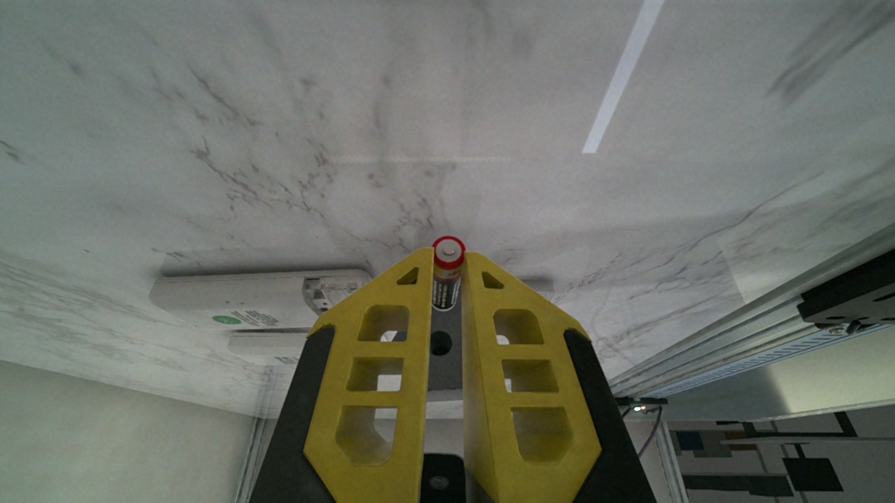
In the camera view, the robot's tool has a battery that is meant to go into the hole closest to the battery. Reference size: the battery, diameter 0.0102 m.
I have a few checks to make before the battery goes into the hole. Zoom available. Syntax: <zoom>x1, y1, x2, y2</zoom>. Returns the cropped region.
<zoom>350, 190, 520, 360</zoom>
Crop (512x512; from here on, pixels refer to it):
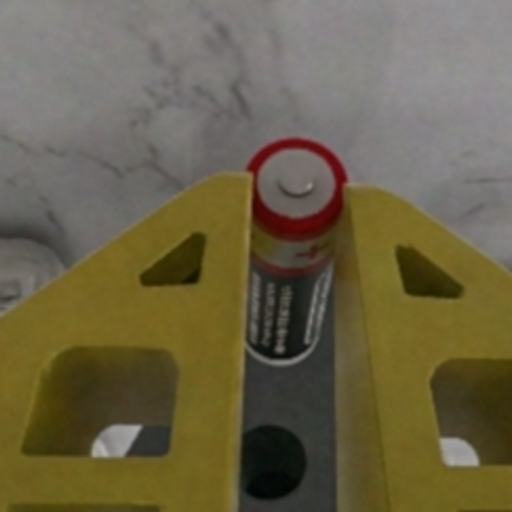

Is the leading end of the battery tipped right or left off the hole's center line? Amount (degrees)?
3° left

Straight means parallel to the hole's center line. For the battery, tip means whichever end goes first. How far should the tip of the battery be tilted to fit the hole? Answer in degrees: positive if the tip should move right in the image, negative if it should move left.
+3°

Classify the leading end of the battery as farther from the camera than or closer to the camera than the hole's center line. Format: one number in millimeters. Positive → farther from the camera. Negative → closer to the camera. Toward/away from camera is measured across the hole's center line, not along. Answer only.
6.4

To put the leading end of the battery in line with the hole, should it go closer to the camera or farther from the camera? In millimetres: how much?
6.4 mm closer

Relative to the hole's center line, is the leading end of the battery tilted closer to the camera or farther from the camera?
Farther

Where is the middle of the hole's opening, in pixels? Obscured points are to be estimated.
(268, 461)

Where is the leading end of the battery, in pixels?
(279, 329)

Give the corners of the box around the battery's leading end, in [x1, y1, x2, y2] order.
[240, 293, 318, 367]

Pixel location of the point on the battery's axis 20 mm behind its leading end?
(285, 273)

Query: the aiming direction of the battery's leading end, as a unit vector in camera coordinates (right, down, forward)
[-0.05, 0.44, 0.90]

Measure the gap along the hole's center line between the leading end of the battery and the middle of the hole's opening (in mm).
36.7

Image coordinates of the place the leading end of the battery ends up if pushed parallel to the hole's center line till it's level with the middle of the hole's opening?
(285, 420)

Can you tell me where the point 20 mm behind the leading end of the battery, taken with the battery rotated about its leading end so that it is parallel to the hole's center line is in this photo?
(274, 261)

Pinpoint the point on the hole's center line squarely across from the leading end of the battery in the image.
(258, 378)
